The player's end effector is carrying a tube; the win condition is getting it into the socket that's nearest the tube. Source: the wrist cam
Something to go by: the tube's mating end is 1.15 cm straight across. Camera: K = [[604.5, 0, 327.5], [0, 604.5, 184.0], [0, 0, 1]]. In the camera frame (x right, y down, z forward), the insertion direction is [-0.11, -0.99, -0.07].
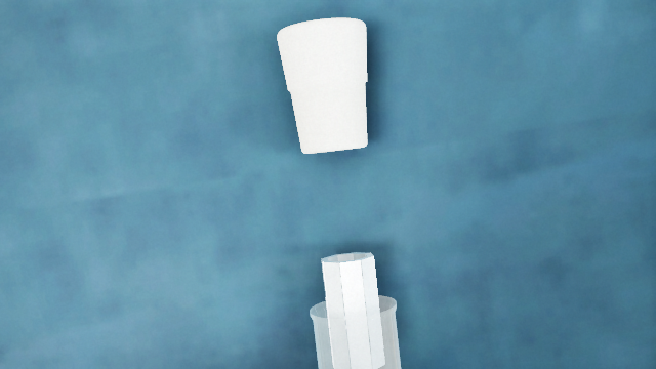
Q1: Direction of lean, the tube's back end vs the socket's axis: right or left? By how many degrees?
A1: 0 deg

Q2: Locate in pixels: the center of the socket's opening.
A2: x=335, y=150

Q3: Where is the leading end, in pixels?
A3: x=347, y=257

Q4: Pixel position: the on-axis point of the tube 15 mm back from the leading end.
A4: x=354, y=323

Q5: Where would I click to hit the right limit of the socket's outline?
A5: x=364, y=146

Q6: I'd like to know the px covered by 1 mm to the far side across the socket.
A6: 0.1

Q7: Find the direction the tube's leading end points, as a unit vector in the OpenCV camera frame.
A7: [-0.11, -0.99, -0.05]

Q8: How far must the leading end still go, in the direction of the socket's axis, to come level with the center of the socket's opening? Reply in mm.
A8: 24.2 mm

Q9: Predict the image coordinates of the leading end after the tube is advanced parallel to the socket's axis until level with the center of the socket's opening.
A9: x=335, y=150
